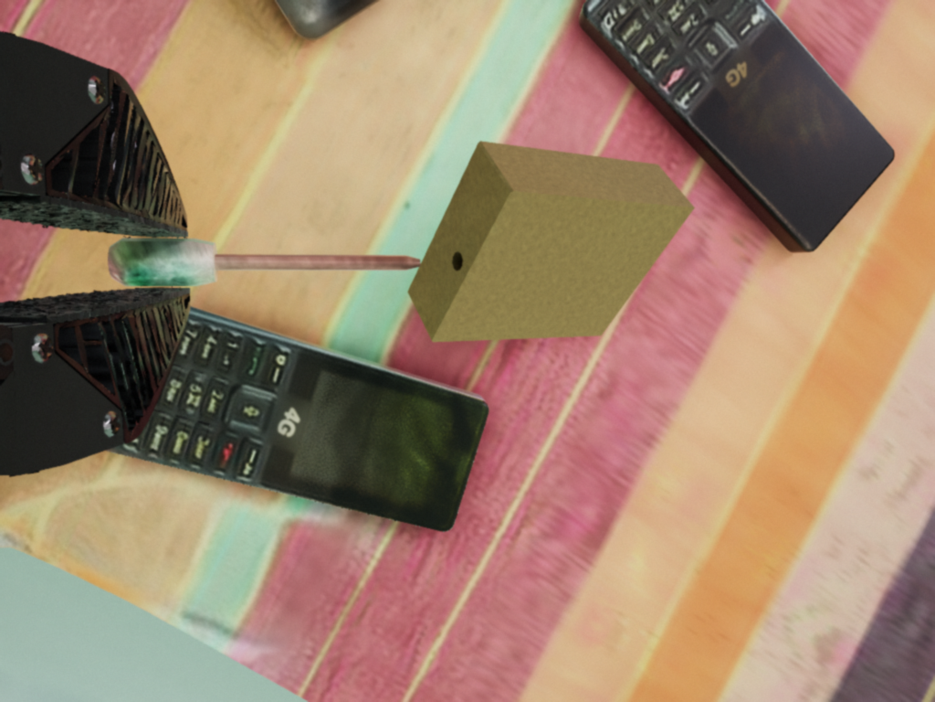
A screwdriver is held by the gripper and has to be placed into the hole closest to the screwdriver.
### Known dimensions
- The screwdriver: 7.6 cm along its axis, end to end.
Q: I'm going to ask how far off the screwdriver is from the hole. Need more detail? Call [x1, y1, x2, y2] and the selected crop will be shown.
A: [290, 150, 490, 350]
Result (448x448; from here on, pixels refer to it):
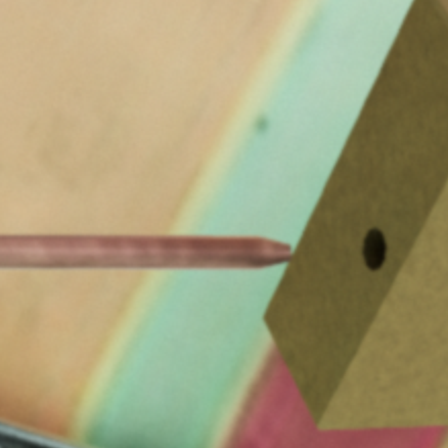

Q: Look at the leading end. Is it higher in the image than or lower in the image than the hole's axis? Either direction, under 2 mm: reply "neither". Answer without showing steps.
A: neither

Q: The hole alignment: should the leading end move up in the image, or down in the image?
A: up

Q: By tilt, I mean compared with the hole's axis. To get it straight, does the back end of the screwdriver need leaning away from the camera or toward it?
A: Toward the camera

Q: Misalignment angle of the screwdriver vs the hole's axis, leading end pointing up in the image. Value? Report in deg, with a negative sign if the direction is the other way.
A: +1

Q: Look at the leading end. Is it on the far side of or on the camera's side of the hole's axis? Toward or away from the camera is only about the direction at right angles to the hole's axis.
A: far side

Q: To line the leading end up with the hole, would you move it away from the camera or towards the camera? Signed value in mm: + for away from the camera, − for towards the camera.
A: -7.9
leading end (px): [290, 252]
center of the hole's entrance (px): [374, 249]
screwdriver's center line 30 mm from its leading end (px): [29, 252]
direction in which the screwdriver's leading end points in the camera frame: [0.98, -0.02, 0.19]
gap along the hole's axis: 6.6 mm
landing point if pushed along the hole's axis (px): [338, 254]
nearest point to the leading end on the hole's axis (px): [325, 247]
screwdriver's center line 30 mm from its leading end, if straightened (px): [49, 246]
